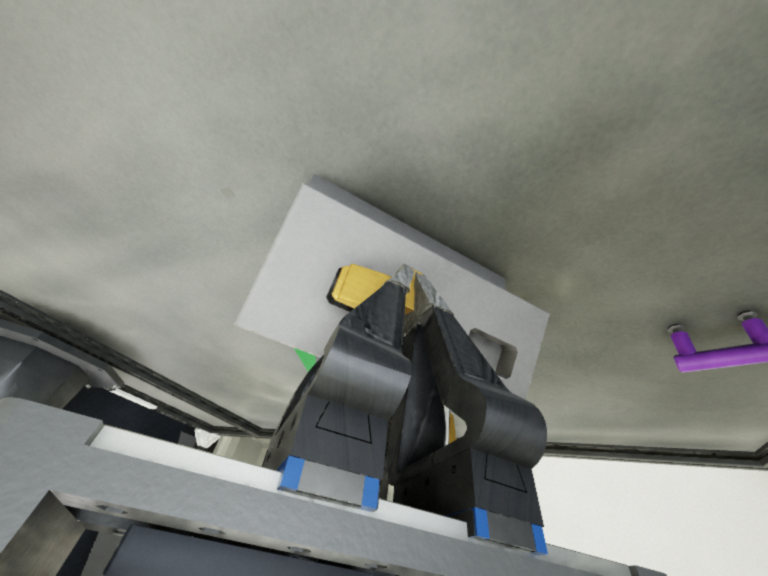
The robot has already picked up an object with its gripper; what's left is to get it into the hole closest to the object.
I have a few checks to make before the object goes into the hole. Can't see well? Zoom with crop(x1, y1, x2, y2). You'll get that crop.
crop(320, 230, 460, 370)
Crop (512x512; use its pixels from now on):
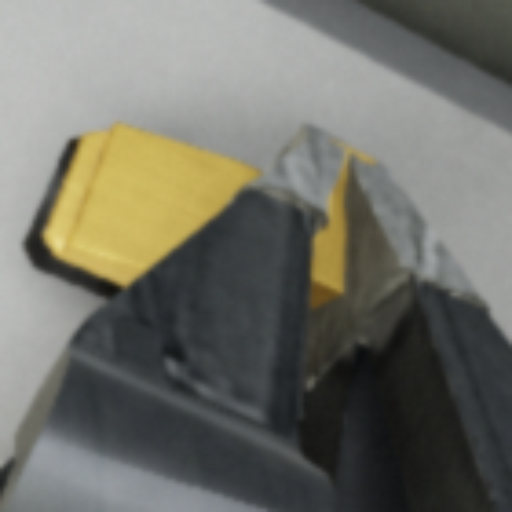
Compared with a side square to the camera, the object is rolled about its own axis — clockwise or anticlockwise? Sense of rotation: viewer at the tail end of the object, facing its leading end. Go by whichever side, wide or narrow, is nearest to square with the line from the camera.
Anticlockwise
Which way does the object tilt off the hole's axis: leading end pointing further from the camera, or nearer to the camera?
Nearer
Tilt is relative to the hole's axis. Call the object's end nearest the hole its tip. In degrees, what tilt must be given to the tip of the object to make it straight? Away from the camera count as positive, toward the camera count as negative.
+7°
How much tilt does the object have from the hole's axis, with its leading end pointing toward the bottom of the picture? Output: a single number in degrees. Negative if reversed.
16
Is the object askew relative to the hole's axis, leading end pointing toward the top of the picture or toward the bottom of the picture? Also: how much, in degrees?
16° down
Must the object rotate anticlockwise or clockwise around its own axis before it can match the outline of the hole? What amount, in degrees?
1° anticlockwise
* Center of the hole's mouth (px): [163, 245]
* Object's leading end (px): [181, 241]
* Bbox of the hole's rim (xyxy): [16, 125, 298, 360]
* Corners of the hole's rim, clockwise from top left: [74, 125], [298, 231], [249, 360], [16, 260]
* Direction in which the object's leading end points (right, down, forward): [-0.39, 0.35, 0.85]
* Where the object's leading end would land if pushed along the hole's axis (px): [163, 243]
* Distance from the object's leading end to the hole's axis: 0.2 mm
